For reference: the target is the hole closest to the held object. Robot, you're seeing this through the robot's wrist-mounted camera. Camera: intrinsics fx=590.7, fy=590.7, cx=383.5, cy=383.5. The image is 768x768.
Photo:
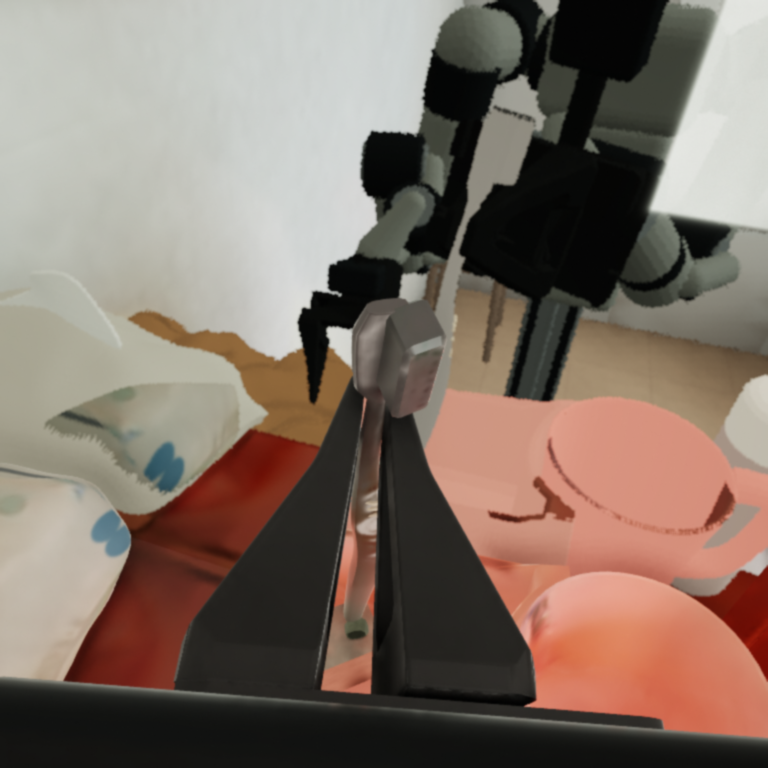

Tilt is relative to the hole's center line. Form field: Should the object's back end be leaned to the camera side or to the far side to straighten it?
The back end should be leaned 12° to the far side.
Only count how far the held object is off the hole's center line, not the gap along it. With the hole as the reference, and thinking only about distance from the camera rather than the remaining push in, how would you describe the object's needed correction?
Closer to the camera
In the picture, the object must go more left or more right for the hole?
More right
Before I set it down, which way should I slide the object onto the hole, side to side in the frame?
Right
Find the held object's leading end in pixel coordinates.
x=352, y=613
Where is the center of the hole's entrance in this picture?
x=356, y=628
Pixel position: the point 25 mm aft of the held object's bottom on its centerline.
x=356, y=595
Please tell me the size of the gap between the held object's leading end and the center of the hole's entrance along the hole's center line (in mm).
7 mm
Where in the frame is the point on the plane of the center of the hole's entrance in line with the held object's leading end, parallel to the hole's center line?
x=352, y=621
